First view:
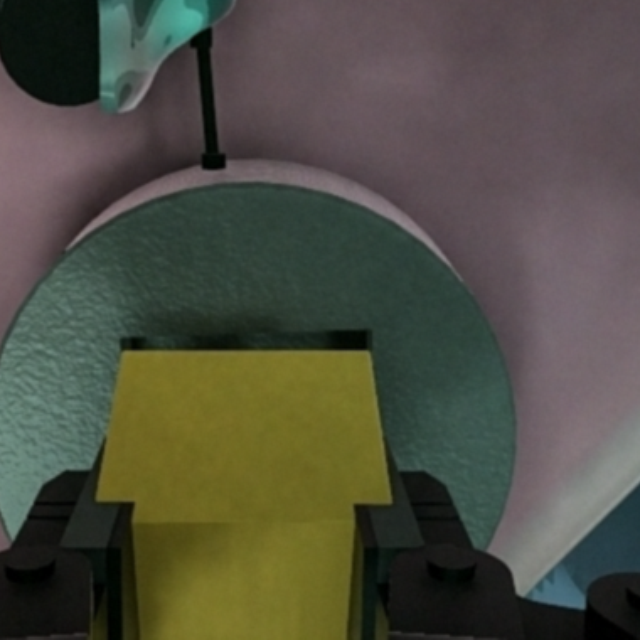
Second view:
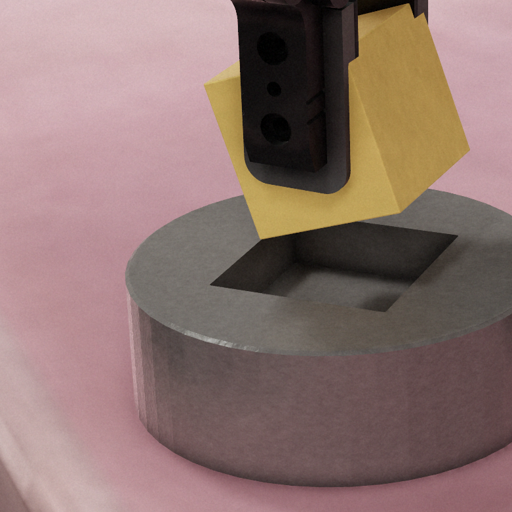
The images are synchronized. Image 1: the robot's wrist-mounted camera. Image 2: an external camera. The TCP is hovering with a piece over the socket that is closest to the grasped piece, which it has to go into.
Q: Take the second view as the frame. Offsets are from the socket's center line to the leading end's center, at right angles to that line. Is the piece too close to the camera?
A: Yes.
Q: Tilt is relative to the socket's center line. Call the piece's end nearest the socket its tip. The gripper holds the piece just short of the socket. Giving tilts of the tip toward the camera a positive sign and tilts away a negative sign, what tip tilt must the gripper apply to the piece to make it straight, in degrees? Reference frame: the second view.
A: -8°
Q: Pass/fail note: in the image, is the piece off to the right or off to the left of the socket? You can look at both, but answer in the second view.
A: Off to the right
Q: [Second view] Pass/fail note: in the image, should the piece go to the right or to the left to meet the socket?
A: To the left
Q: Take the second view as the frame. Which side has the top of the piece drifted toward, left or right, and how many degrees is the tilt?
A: Left, 17°
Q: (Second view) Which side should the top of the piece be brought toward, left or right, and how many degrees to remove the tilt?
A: Right, 17°
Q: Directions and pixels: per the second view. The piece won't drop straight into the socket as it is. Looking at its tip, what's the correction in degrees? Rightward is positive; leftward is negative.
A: -17°
